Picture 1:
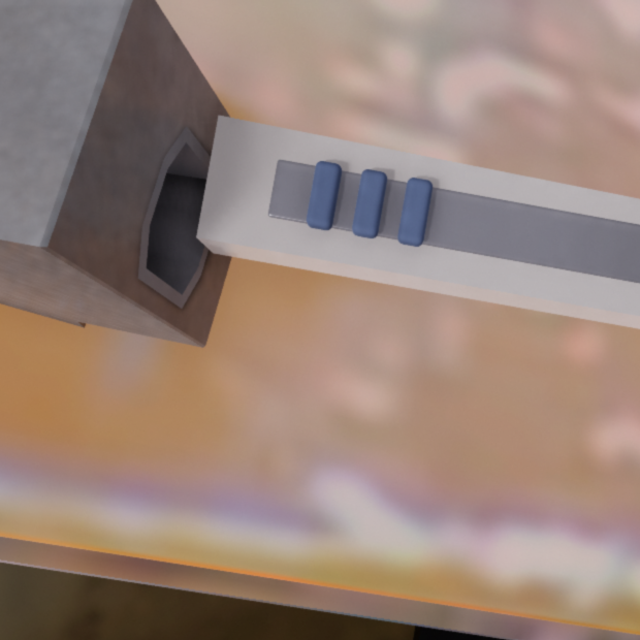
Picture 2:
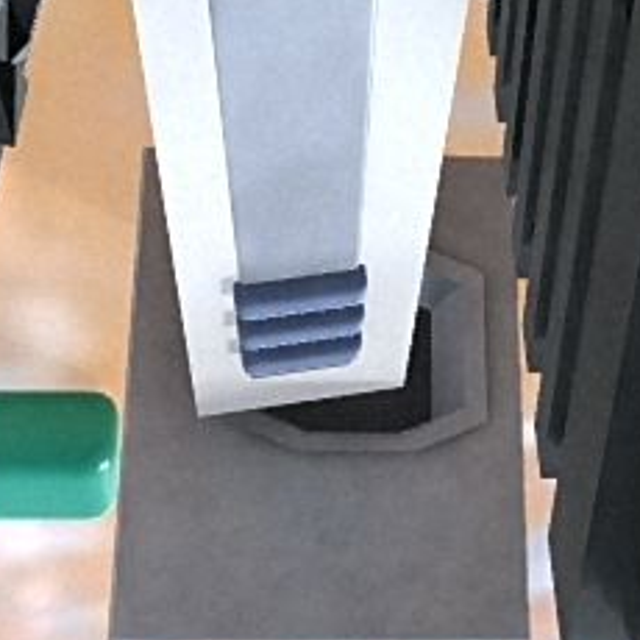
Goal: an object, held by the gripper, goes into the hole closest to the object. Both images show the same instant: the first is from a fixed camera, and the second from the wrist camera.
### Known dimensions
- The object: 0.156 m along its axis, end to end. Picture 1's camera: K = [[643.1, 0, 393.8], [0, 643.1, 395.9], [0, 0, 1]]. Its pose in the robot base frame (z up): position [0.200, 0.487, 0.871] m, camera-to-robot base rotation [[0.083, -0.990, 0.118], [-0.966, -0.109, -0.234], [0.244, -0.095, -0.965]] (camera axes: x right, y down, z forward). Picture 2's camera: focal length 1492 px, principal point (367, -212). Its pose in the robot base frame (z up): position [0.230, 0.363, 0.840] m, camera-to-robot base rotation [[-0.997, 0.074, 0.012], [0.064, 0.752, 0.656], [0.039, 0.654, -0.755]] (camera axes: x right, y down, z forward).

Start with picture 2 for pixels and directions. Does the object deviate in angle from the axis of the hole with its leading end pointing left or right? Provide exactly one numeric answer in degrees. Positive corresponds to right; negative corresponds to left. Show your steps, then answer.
Leading end at (295, 346)
50 mm back along its center line: (288, 115)
If it were straight, that would be at (339, 272)
The difference has a component of 51.5 px left
At about 15.21 px/mm, that's 51.5 / 15.21 = 3.4 mm
Its tail end leans asin(3.4 / 50) = 4° that way, so its leading end points right
Answer: 4
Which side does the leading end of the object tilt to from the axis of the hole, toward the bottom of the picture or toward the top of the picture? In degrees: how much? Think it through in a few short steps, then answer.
Leading end at (295, 346)
50 mm back along its center line: (288, 115)
If it were straight, that would be at (339, 272)
The difference has a component of 159.3 px toward the top of the picture
At about 15.51 px/mm, that's 159.3 / 15.51 = 10.3 mm
Its tail end leans asin(10.3 / 50) = 12° that way, so its leading end points toward the bottom of the picture
Answer: Down, 12°
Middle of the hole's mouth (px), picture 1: (184, 221)
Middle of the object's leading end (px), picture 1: (215, 187)
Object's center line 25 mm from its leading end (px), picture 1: (370, 215)
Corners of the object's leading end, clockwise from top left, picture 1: (218, 115), (233, 142), (213, 253), (196, 237)
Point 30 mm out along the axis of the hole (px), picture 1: (362, 251)
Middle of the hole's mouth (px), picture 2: (357, 343)
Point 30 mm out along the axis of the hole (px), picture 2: (392, 306)
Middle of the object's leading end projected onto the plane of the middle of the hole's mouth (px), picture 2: (292, 350)
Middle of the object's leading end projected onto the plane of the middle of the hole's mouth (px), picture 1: (192, 183)
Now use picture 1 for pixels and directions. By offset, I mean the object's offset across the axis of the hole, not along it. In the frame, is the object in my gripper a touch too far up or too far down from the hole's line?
up
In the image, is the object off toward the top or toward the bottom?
Top
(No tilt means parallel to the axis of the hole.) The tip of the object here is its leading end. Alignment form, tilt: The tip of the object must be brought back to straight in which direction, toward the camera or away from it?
The tip must be brought back 12° away from the camera.
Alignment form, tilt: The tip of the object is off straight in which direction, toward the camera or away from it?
The tip is off straight by 12° toward the camera.
